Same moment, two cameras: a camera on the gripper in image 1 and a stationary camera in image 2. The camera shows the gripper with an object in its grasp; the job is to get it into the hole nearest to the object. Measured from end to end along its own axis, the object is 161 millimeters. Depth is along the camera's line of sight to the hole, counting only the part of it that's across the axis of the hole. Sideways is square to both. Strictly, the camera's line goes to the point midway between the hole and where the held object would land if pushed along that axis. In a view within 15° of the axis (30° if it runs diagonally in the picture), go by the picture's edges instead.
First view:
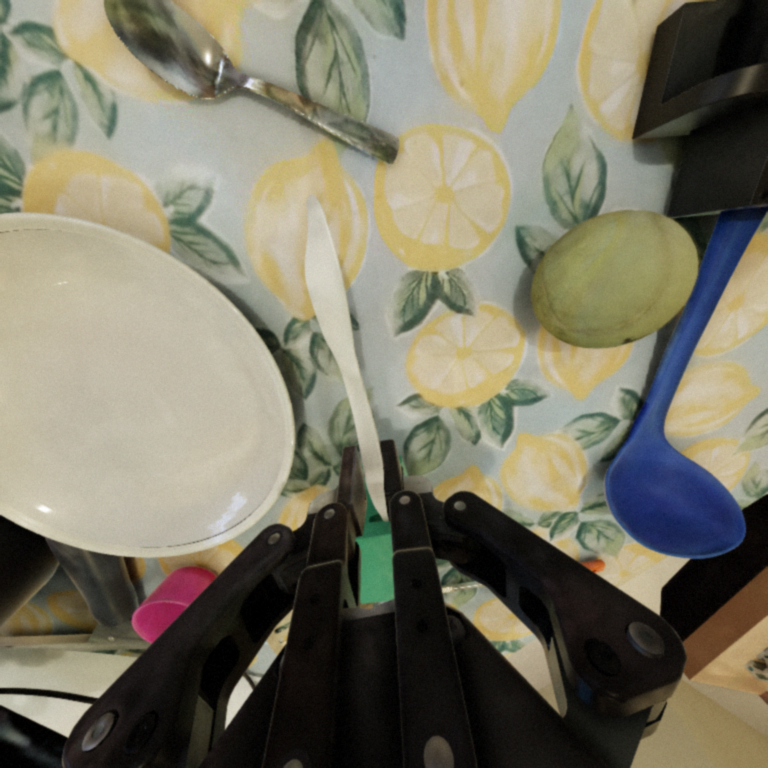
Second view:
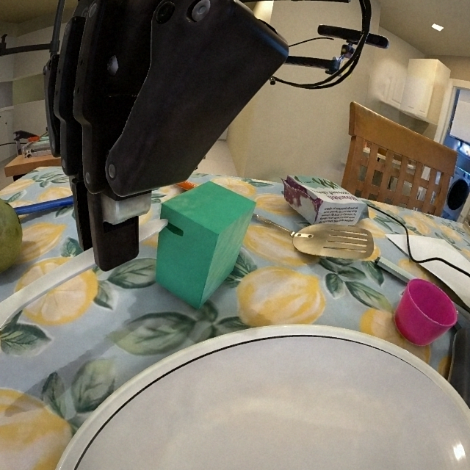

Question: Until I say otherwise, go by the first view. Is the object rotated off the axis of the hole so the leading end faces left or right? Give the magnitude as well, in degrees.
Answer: 7° left

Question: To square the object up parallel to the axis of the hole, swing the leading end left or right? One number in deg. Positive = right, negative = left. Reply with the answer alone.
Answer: 7

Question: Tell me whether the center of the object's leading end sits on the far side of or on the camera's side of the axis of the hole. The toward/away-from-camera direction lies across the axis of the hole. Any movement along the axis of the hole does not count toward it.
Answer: camera's side

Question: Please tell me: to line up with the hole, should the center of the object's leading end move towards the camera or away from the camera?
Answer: away

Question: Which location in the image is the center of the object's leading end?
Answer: (386, 519)

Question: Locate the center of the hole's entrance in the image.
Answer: (380, 517)

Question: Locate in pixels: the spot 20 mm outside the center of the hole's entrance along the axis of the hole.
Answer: (369, 491)

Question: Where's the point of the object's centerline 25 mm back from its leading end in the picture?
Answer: (378, 484)

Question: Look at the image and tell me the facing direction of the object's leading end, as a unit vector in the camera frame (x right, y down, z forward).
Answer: [0.19, 0.93, 0.32]

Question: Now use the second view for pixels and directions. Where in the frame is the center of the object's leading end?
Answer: (166, 221)

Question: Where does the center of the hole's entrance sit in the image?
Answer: (173, 229)

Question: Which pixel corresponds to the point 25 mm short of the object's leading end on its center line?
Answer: (133, 238)

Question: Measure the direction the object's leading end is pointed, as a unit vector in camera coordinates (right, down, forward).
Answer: [0.54, -0.39, 0.74]

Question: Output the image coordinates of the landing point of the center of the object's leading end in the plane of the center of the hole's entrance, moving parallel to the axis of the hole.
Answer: (168, 220)

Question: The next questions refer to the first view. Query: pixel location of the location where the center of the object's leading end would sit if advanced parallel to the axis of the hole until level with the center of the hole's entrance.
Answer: (387, 521)
